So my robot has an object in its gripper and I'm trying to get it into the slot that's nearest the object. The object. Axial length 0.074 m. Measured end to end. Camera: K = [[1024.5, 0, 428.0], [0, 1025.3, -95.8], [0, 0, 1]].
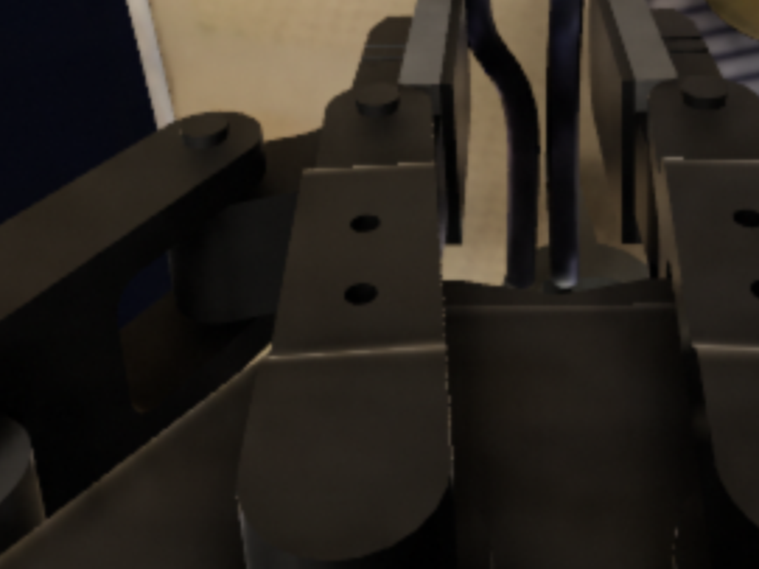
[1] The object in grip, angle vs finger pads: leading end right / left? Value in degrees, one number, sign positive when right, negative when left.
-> -2

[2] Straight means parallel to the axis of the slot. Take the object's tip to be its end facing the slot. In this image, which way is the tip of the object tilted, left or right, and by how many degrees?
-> Left, 2 degrees

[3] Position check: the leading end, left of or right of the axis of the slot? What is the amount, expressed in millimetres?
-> left, 6.5 mm

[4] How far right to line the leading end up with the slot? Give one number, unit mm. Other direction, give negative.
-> 6.5

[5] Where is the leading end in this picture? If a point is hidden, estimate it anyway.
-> (542, 286)

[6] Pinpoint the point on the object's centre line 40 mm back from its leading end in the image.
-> (547, 64)

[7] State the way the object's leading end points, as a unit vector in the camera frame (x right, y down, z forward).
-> [0.01, 0.96, 0.29]

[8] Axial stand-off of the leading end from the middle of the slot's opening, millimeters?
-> 1.6 mm

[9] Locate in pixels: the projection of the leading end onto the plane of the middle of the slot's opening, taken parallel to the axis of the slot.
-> (542, 294)

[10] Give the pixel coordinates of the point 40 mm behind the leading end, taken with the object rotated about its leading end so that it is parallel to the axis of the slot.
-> (539, 66)
